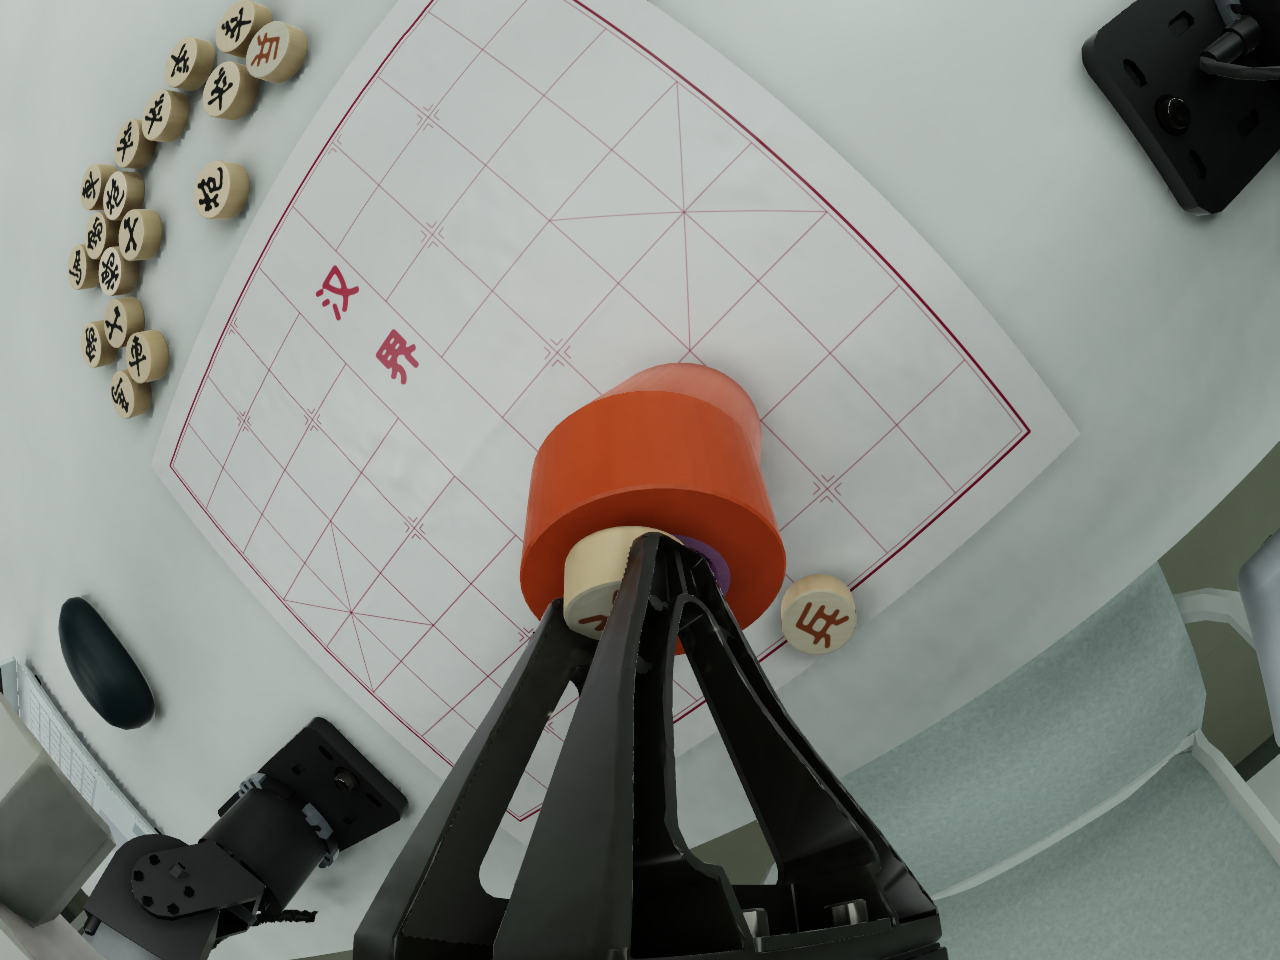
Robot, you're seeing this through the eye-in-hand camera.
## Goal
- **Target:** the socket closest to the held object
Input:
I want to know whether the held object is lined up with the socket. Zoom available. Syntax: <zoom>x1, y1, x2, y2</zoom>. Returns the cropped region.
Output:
<zoom>450, 420, 780, 750</zoom>
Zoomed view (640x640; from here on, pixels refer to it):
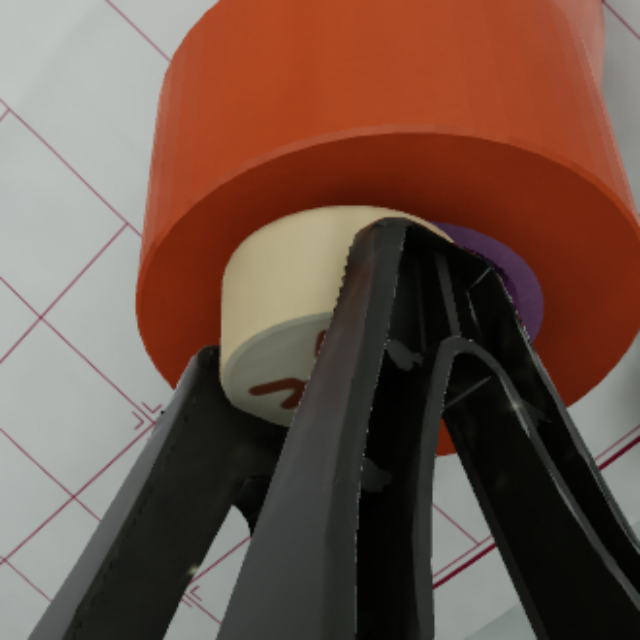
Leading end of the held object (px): (345,277)
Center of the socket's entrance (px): (396,323)
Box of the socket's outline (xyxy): [271, 237, 520, 396]
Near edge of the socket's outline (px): (392,237)
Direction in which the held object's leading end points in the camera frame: [-0.05, -0.73, 0.68]
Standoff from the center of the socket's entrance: 3.2 mm
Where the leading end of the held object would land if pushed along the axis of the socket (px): (344,254)
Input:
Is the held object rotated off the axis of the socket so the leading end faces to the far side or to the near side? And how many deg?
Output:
Near side, 6 degrees
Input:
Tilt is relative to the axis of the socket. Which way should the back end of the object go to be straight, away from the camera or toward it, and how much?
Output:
Toward the camera, 6 degrees.
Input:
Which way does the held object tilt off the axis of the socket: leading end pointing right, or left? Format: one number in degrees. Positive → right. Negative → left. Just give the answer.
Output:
0
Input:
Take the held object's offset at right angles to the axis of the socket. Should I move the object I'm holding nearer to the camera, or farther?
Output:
I should move it farther.
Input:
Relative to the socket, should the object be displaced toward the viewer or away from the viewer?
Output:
Away from the viewer
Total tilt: 6 degrees
